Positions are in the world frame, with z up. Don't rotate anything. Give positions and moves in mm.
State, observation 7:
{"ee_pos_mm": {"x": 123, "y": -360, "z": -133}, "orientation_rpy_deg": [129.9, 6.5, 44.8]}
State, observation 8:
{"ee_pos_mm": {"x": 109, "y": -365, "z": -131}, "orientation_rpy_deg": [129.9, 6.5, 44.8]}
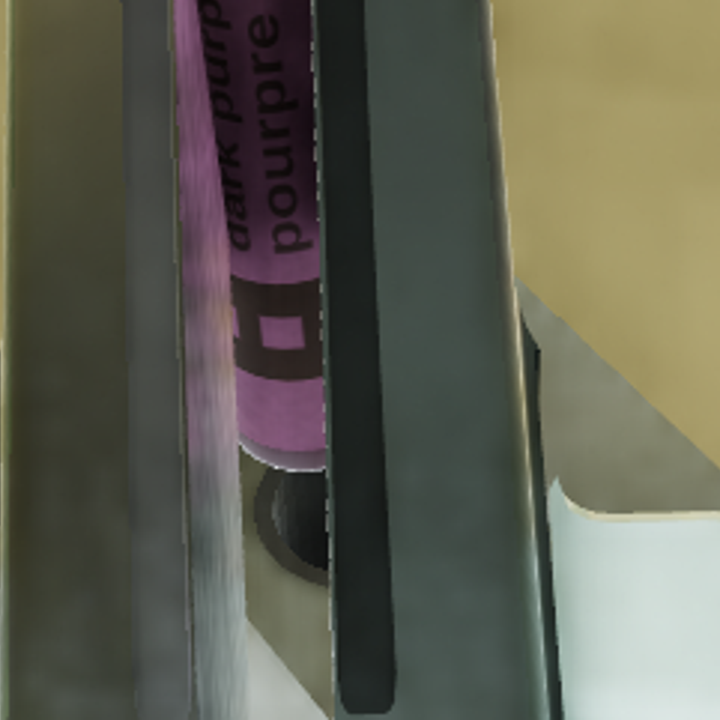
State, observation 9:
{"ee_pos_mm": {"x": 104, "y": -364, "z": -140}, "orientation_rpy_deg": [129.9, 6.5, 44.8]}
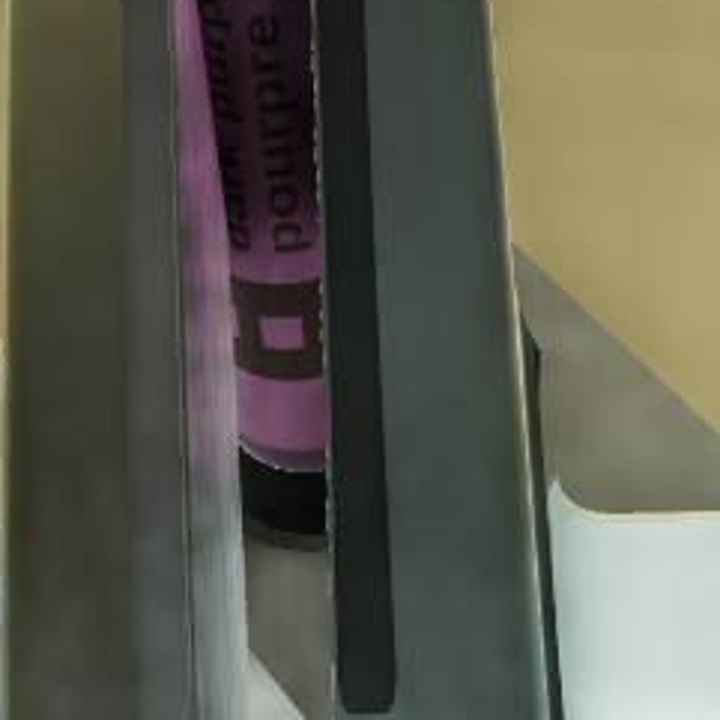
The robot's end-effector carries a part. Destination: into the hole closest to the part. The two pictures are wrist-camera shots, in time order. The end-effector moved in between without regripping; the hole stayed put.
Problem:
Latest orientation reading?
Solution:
[129.9, 6.5, 44.8]
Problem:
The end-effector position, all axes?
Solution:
{"x": 104, "y": -364, "z": -140}
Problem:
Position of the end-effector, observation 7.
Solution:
{"x": 123, "y": -360, "z": -133}
